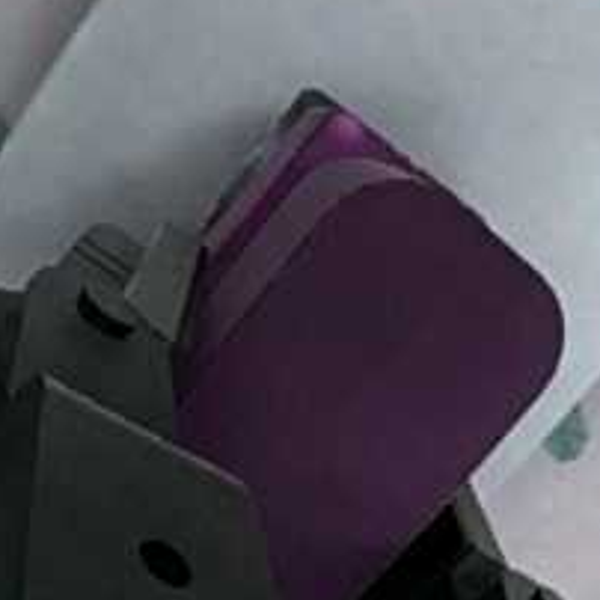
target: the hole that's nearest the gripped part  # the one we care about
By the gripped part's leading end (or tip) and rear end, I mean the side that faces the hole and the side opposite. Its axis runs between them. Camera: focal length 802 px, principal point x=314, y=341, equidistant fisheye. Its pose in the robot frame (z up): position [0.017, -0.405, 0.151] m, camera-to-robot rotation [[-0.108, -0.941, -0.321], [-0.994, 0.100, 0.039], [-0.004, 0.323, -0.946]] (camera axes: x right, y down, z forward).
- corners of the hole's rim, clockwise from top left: x=307, y=80, x=494, y=226, x=239, y=531, x=67, y=417
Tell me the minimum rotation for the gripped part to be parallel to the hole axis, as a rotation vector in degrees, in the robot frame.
[-8, 0, 0]
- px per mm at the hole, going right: 6.5
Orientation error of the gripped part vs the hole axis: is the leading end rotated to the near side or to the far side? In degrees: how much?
2° to the far side
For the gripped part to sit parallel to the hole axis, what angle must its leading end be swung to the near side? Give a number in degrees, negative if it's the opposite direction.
2
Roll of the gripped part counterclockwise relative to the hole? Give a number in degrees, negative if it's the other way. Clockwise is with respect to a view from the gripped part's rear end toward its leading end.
-2
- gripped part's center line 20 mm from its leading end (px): x=276, y=402
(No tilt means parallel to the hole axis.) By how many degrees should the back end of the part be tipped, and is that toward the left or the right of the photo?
7°, toward the left.
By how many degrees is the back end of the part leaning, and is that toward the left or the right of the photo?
7°, toward the right.
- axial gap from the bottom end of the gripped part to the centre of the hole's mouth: 9.3 mm
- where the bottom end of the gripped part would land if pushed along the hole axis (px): x=268, y=329
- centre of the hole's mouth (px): x=269, y=326
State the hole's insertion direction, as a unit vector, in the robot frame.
[0.00, 0.00, -1.00]
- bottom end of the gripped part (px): x=264, y=349
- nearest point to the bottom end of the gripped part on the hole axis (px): x=265, y=346
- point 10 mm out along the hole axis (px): x=265, y=347
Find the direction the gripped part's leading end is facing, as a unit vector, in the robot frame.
[0.00, 0.14, -0.99]
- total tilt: 8°
